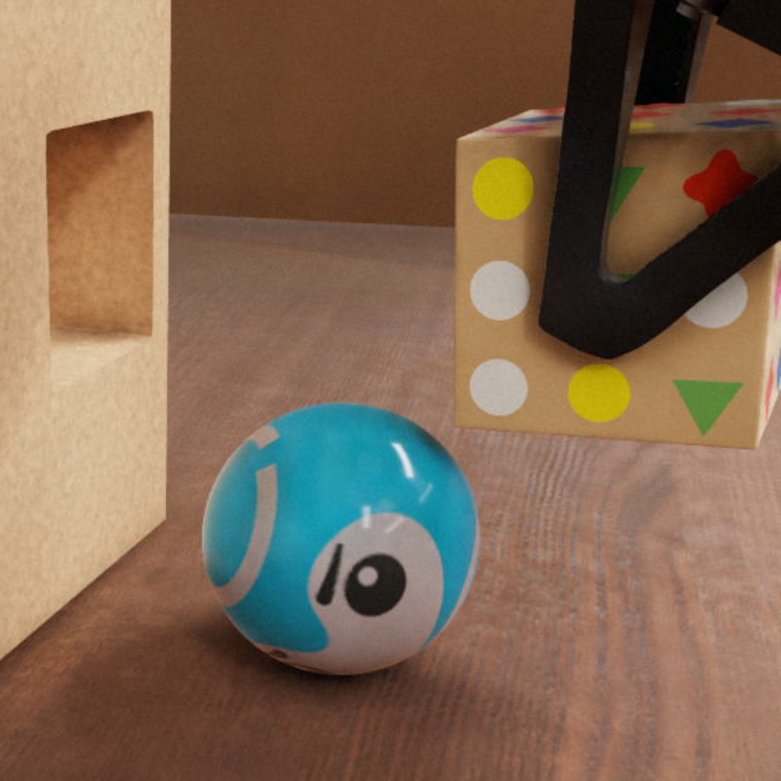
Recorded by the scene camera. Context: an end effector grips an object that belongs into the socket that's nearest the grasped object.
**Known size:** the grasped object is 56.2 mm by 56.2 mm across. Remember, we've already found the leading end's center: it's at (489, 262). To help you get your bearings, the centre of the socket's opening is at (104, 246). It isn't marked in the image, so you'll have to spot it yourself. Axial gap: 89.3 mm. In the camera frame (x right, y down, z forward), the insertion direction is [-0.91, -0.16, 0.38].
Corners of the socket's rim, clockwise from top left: (45, 131), (154, 109), (152, 338), (51, 395)
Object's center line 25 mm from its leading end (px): (615, 263)
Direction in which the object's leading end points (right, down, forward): [-0.88, -0.10, 0.47]
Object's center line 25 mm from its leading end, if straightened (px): (616, 272)
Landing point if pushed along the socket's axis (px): (98, 230)
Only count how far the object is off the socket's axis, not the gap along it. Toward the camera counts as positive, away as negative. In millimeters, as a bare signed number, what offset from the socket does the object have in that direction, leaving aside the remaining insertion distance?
4.1
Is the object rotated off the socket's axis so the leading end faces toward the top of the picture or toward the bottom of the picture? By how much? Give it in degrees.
3.9° down
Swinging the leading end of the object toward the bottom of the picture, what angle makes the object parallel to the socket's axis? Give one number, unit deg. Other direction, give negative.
-3.9
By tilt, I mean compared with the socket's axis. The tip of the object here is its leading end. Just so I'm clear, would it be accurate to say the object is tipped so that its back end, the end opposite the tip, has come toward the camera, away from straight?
Yes
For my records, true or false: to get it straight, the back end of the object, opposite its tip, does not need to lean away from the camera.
False
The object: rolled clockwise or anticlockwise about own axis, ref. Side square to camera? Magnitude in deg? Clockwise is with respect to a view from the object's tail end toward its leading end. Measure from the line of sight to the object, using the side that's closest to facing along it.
10.6° anticlockwise
